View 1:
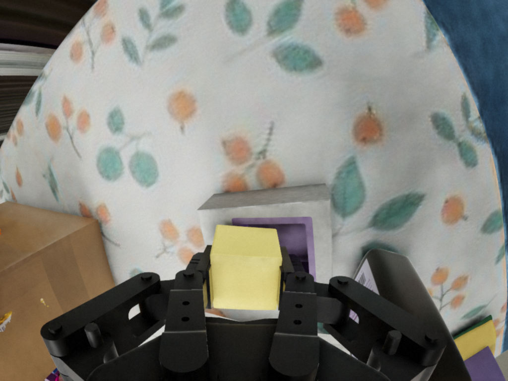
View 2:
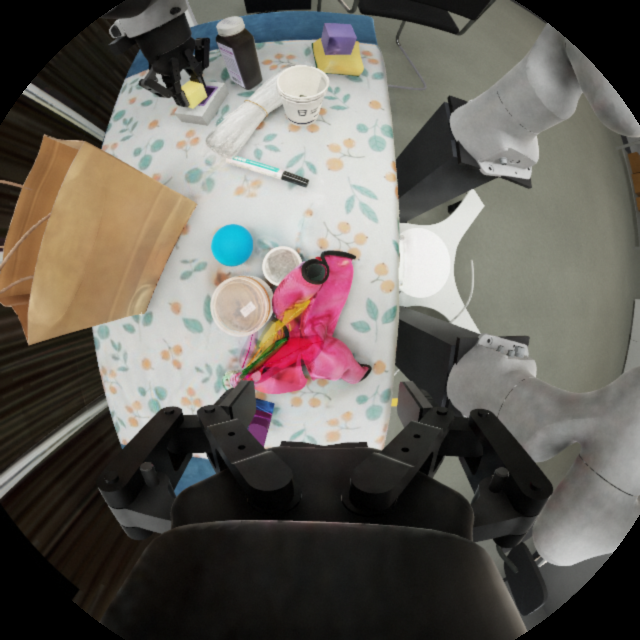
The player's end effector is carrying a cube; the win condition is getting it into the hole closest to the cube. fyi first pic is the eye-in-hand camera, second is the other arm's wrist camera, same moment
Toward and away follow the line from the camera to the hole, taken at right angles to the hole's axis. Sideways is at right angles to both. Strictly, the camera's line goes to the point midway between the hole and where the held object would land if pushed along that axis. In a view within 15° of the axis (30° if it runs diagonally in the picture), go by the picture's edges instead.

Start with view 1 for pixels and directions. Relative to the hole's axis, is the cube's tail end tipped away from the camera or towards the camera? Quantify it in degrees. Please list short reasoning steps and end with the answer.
If it were straight, the cube would be seen about 33° from end-on
It's seen about 31° from end-on
Its tail end leans 33 - 31 = 2° towards the camera, so its leading end points away from the camera
Answer: Towards, 2°
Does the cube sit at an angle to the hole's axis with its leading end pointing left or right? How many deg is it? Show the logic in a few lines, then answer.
Leading end at (246, 252)
30 mm back along its center line: (245, 281)
If it were straight, that would be at (234, 280)
The difference has a component of 10.3 px right
At about 1.9 px/mm, that's 10.3 / 1.9 = 5.4 mm
Its tail end leans asin(5.4 / 30) = 10° that way, so its leading end points left
Answer: Left, 10°
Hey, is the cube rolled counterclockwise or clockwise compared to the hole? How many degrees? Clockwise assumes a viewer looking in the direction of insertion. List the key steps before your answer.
Across its leading end, its midline runs from (217, 251) to (275, 252)
Matched to the hole, that would run from (218, 255) to (275, 248)
So it's rolled about 10° clockwise
Answer: Clockwise, 10°
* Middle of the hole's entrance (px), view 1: (275, 252)
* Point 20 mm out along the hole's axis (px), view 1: (271, 270)
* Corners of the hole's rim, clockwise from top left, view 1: (239, 224), (305, 220), (309, 277), (250, 280)
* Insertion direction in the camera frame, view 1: [0.18, -0.29, 0.94]
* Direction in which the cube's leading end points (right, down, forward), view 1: [-0.01, -0.29, 0.96]
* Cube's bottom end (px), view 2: (193, 100)
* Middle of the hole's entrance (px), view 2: (200, 95)
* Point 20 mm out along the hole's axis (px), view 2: (196, 88)
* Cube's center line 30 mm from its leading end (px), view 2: (189, 89)
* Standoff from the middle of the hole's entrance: 4.2 mm
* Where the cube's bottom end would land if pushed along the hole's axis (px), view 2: (194, 101)
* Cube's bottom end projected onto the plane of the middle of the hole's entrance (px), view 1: (247, 249)
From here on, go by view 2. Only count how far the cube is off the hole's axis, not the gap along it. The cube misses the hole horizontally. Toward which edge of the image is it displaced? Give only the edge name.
left
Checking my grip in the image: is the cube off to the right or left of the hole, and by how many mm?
Left, 16.2 mm
